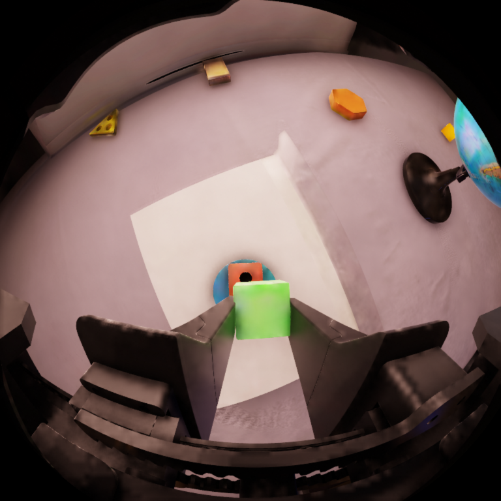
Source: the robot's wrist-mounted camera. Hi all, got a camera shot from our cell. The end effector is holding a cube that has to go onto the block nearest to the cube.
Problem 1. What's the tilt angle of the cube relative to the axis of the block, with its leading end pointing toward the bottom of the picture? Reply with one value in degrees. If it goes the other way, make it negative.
-2
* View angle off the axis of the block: 5°
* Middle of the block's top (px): (246, 291)
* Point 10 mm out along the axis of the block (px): (246, 293)

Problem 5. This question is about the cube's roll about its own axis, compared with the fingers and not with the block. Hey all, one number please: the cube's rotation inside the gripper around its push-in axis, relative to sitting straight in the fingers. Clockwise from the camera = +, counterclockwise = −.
-6°
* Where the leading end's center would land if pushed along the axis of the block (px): (256, 297)
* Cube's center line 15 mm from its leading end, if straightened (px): (261, 306)
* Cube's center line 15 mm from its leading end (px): (261, 307)
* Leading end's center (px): (259, 303)

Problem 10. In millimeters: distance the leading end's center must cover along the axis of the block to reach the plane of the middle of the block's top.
Hard to tell when looking along the axis: roughly 16 to 32 mm. A look from the side would settle it.
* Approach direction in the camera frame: [-0.02, 0.12, 0.99]

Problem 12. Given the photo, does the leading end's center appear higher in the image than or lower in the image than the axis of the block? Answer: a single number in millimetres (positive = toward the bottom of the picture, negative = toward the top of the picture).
4.4

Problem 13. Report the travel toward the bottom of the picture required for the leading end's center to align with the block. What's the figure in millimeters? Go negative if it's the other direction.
-4.4
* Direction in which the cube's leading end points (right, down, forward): [-0.01, 0.09, 1.00]

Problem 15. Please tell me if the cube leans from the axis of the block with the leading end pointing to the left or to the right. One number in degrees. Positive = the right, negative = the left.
1
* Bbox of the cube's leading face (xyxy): [235, 279, 282, 325]
